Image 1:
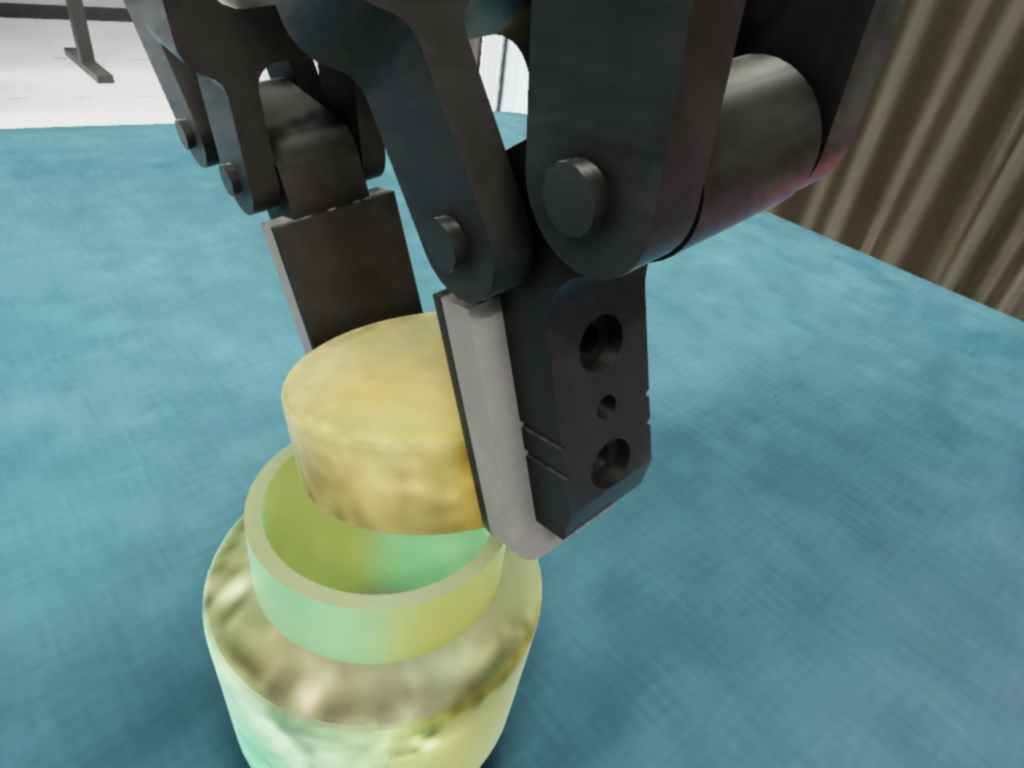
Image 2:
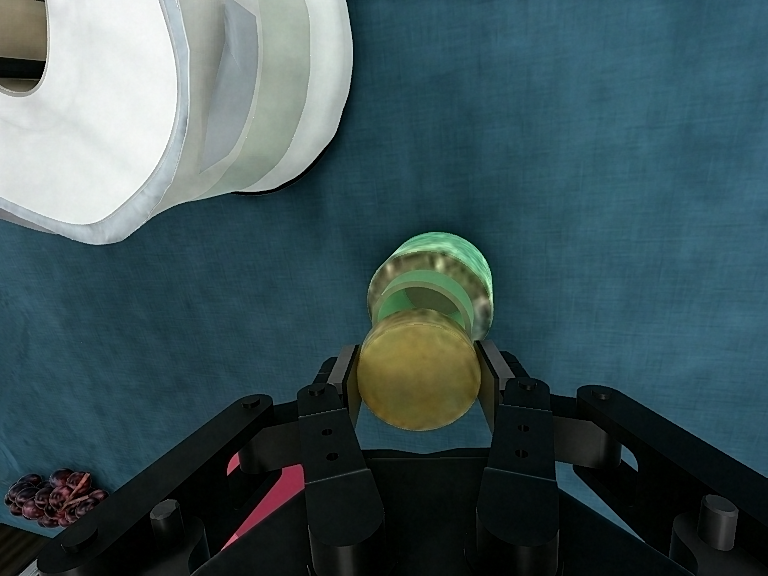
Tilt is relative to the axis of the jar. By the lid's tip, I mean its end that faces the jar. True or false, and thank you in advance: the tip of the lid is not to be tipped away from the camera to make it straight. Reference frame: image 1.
False
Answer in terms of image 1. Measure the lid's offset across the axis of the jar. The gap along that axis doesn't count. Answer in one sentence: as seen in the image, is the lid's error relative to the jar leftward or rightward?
Its error is rightward.
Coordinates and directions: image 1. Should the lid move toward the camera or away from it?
toward
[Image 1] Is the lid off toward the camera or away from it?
away
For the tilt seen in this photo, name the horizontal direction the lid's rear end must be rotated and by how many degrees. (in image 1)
Right, 10°
